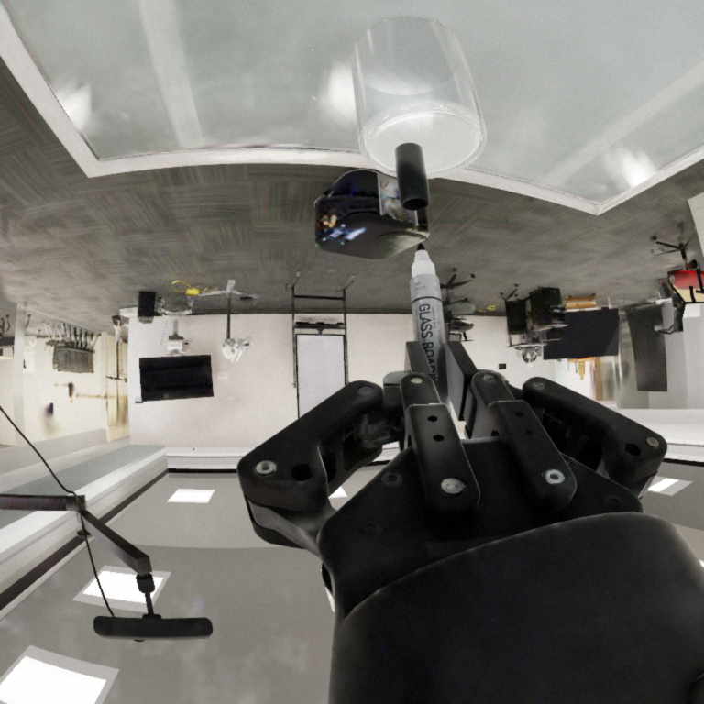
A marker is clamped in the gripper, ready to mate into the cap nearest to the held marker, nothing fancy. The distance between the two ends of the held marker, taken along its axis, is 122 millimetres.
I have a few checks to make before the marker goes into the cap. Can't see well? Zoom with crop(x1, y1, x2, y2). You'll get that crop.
crop(350, 160, 490, 300)
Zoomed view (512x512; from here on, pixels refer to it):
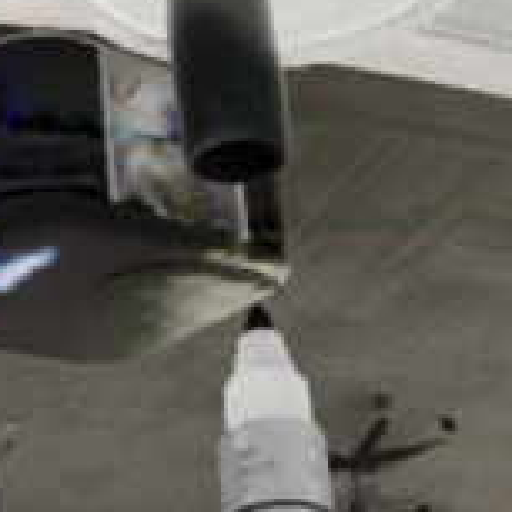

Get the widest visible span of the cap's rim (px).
88

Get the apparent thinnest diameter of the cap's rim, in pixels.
41

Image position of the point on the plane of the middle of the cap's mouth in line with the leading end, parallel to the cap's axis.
(243, 190)

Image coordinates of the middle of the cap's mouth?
(238, 161)

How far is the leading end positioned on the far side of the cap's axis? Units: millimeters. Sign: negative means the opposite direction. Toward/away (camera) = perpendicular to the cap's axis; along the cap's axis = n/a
9.8

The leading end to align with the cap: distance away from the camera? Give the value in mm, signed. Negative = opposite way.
-9.8

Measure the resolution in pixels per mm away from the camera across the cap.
3.1

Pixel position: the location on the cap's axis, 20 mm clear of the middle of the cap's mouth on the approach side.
(251, 280)

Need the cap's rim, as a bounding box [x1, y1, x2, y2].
[194, 139, 281, 181]

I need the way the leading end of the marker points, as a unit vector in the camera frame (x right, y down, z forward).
[-0.01, -0.95, 0.31]

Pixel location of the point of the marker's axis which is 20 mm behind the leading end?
(268, 418)

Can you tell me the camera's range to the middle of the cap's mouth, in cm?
20.4 cm

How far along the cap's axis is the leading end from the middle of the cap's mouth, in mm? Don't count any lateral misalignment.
20.1 mm

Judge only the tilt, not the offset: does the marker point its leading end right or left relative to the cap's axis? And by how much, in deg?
1° left

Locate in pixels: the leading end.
(256, 305)

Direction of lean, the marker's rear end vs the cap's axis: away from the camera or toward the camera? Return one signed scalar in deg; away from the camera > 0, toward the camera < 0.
-13

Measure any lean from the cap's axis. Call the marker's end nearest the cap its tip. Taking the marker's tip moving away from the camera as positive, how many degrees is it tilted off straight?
13°

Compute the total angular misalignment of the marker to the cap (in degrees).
13
